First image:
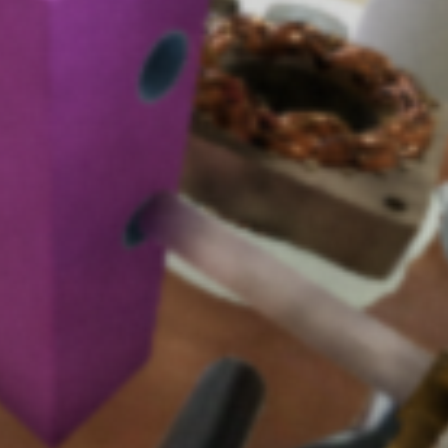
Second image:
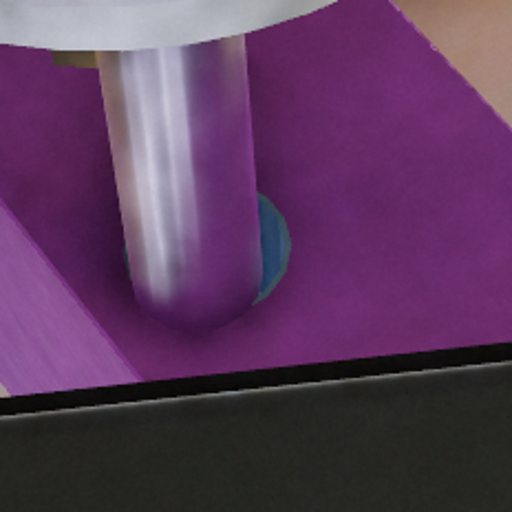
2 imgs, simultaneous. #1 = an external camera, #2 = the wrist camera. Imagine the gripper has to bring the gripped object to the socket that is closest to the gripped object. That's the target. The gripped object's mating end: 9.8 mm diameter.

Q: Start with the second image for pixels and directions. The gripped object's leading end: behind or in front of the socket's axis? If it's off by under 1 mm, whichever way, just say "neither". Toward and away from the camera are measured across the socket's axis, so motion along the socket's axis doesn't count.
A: In front
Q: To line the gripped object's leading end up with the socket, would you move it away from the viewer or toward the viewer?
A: Away
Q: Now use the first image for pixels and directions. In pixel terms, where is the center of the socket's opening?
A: [144, 221]
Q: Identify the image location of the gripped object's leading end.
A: [153, 210]
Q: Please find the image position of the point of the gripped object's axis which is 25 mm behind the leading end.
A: [258, 278]
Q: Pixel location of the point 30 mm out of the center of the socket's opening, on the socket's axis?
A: [269, 306]
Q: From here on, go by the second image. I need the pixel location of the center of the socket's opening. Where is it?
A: [206, 247]
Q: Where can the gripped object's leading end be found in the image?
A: [197, 276]
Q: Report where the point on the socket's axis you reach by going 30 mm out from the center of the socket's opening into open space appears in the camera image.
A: [181, 7]
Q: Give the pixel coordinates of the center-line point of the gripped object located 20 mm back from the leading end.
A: [179, 125]
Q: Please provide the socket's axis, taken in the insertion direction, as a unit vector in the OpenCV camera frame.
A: [0.12, 0.54, 0.84]
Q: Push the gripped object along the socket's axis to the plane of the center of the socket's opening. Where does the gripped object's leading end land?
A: [197, 279]
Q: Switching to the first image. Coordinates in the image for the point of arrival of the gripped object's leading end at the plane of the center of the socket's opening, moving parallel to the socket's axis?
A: [152, 209]
